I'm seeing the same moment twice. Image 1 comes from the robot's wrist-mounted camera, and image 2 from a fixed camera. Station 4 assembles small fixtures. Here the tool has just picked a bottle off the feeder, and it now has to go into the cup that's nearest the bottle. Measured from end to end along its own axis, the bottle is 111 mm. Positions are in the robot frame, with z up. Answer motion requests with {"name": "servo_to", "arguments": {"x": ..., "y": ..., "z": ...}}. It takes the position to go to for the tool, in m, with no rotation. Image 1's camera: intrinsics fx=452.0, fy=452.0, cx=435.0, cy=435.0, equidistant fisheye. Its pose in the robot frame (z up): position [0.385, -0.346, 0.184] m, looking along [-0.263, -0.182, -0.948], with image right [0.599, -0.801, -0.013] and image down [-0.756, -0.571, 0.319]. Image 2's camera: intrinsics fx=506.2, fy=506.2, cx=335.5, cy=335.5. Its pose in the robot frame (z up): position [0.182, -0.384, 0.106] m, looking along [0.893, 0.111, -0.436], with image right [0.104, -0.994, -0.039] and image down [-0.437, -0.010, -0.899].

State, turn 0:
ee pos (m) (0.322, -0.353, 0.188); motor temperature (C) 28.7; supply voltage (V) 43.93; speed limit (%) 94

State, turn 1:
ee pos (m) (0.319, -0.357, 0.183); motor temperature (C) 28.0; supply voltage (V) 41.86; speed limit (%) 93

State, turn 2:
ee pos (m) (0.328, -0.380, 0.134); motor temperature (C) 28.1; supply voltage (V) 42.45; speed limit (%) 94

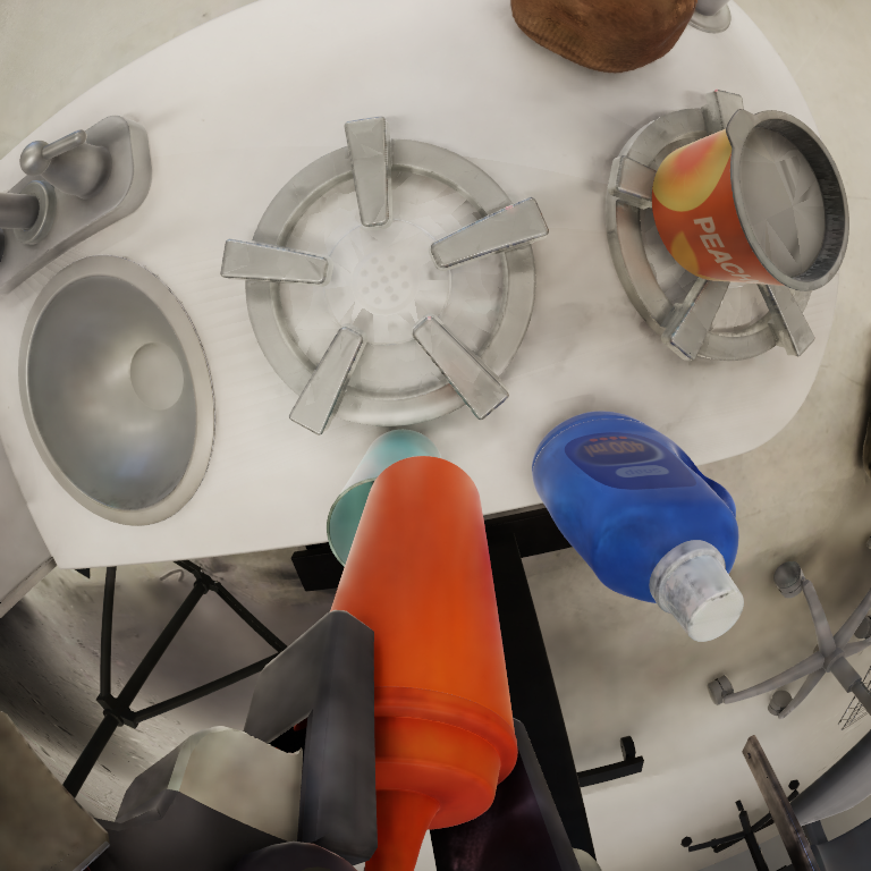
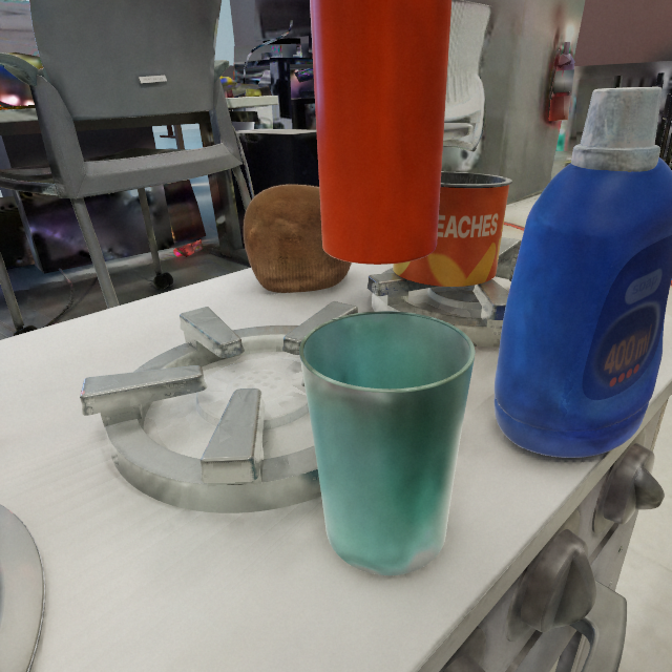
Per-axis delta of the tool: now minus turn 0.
(0.006, -0.027, -0.054)

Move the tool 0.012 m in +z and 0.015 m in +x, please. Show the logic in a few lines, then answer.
Now at (0.328, -0.380, 0.134)
Move by (0.015, 0.000, 0.012)
x: 0.328 + 0.015 = 0.343
y: -0.380 + 0.000 = -0.380
z: 0.134 + 0.012 = 0.146
Answer: {"name": "servo_to", "arguments": {"x": 0.343, "y": -0.380, "z": 0.146}}
